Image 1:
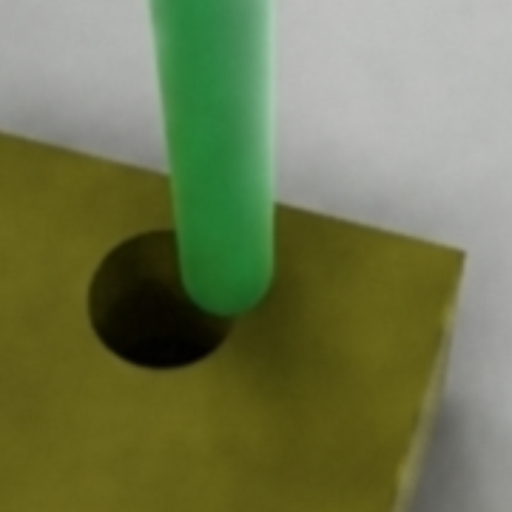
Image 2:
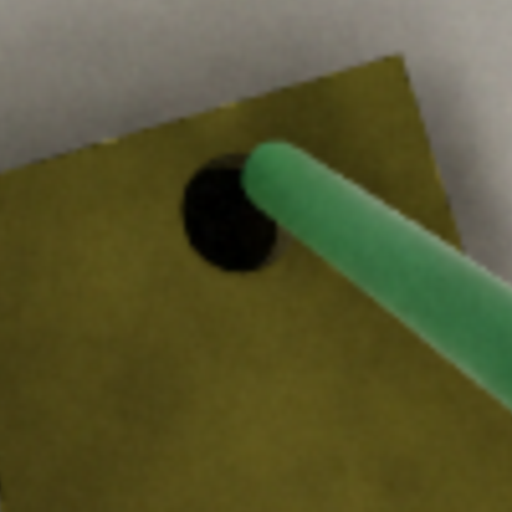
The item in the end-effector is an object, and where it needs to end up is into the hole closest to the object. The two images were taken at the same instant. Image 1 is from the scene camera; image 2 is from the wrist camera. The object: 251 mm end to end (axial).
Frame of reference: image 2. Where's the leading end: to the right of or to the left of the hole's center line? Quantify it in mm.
3.7 mm right
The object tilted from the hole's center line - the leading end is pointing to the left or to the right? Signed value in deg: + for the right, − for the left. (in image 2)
-8
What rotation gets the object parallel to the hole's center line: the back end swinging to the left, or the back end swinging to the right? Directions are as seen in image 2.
Left
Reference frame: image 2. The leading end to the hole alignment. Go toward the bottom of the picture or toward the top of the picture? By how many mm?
3.8 mm down
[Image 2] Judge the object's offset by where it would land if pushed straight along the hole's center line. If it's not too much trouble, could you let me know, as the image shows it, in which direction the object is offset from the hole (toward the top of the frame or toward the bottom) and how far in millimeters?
Toward the top of the frame, 3.8 mm
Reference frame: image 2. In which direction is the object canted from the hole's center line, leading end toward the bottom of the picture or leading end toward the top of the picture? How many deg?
15 deg up
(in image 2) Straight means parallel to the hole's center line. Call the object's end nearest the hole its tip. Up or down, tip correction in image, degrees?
Down 15°
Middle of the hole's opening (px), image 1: [164, 298]
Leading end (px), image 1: [227, 267]
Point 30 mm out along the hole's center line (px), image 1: [163, 92]
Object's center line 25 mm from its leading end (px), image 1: [221, 187]
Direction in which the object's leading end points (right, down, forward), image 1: [-0.04, 0.35, 0.94]
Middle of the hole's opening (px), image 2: [239, 212]
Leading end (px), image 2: [276, 176]
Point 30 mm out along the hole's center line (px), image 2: [270, 192]
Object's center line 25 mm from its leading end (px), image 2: [340, 224]
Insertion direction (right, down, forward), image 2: [-0.19, 0.16, 0.97]
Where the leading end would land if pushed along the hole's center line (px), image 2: [273, 179]
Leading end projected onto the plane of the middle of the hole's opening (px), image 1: [226, 287]
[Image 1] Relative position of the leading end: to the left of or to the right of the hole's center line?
Right
